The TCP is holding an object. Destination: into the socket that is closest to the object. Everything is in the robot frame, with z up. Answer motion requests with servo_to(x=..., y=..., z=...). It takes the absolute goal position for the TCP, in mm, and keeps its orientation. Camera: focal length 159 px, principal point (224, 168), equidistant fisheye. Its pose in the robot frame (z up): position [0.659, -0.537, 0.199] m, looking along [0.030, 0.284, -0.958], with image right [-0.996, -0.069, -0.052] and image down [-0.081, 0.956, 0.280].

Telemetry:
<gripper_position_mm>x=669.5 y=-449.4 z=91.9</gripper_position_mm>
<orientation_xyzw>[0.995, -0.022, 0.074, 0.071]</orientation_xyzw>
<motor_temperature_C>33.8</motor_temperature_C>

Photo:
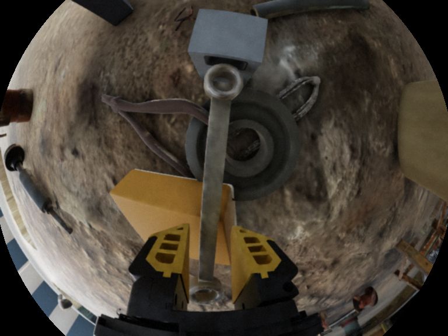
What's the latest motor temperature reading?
33.8 C
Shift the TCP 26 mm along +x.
servo_to(x=695.5, y=-449.4, z=91.9)
